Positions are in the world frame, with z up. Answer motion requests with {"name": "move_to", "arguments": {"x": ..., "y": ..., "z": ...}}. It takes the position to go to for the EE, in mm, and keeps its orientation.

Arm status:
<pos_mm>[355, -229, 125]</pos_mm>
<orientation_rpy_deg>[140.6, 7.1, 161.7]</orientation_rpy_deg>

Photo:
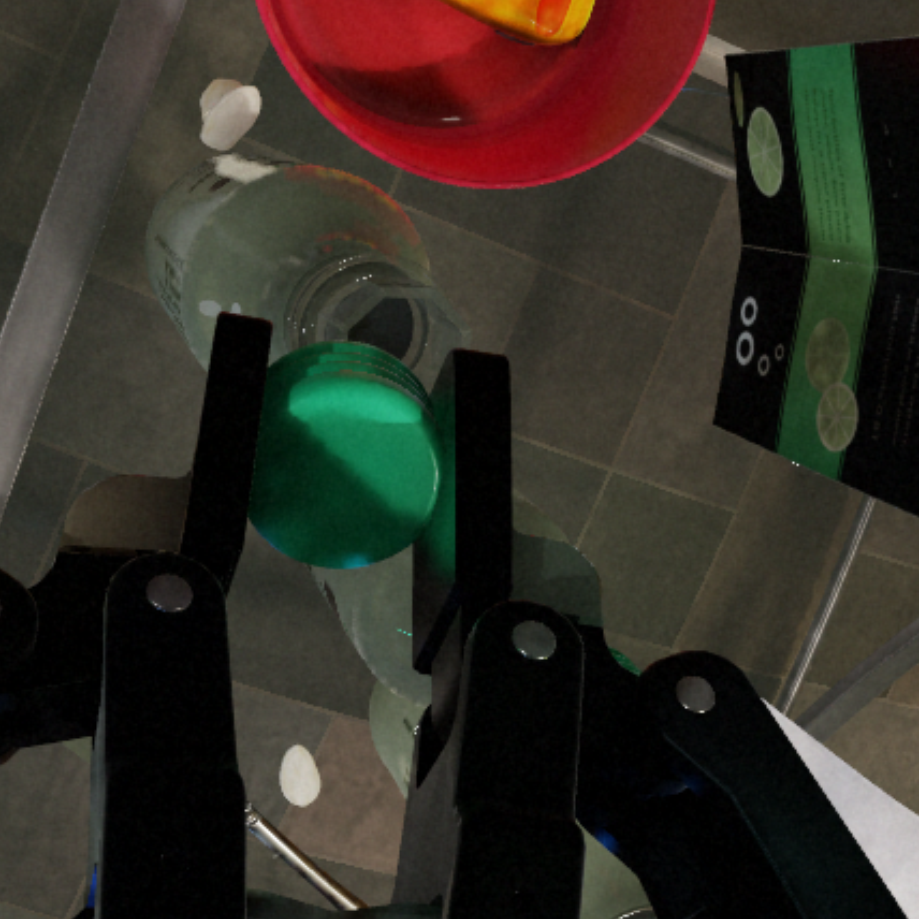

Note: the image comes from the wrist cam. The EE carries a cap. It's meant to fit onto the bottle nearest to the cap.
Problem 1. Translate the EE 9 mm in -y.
{"name": "move_to", "arguments": {"x": 355, "y": -238, "z": 125}}
